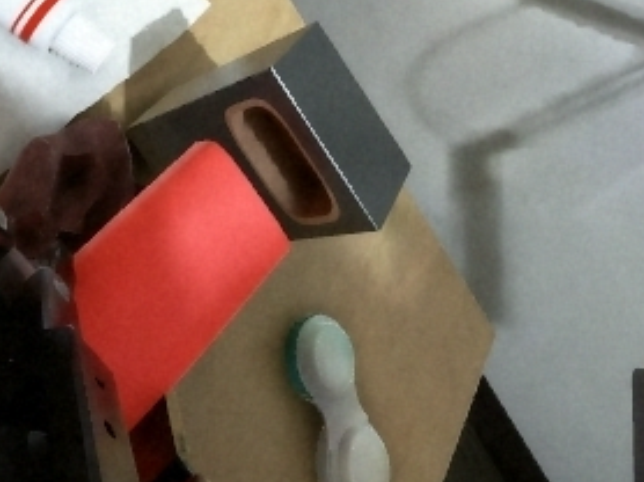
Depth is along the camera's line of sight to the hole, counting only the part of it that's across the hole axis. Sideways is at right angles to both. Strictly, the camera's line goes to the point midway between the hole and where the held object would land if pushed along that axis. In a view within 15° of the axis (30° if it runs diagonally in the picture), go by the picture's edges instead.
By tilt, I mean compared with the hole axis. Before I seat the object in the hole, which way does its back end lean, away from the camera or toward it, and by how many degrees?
Away from the camera, by 15 degrees.
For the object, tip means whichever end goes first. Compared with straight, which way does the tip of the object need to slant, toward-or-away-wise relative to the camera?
Away from the camera
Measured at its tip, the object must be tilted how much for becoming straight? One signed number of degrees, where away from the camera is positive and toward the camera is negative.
+15°
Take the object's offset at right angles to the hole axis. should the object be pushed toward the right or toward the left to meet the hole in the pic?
toward the right
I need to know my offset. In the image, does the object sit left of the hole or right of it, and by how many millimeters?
Left of it, 3.4 mm
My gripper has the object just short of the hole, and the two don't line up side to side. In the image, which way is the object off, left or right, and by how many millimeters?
Left, 3.4 mm
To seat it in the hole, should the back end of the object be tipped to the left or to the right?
right
